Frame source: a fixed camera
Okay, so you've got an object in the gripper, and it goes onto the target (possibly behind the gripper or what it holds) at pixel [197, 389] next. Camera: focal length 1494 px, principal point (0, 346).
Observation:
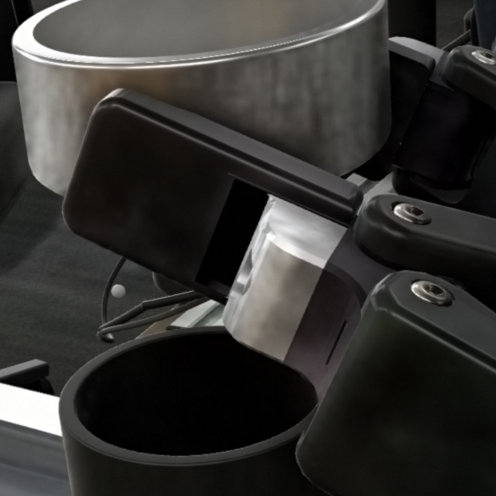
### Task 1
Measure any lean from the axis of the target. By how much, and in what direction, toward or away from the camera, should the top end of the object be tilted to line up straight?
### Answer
2° toward the camera
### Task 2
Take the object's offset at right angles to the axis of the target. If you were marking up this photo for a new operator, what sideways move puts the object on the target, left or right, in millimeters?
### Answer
Left, 6 mm
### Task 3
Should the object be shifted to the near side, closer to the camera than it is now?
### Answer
No
